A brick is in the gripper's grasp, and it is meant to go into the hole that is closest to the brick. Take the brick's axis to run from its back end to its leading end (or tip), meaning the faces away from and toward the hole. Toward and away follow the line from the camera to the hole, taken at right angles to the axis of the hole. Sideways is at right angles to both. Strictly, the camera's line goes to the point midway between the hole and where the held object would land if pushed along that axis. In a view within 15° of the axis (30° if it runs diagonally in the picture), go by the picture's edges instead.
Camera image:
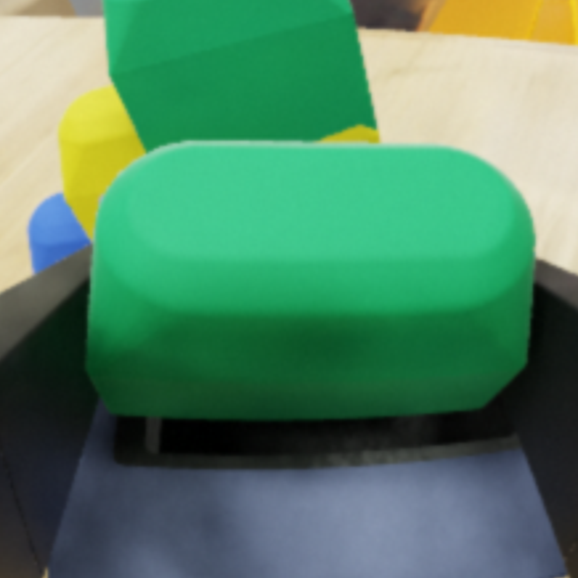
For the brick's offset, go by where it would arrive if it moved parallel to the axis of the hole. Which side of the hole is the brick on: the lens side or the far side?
the far side
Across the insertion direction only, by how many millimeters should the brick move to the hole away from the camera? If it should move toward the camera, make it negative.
-2.2 mm
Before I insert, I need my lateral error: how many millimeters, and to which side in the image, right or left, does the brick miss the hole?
7.9 mm, left
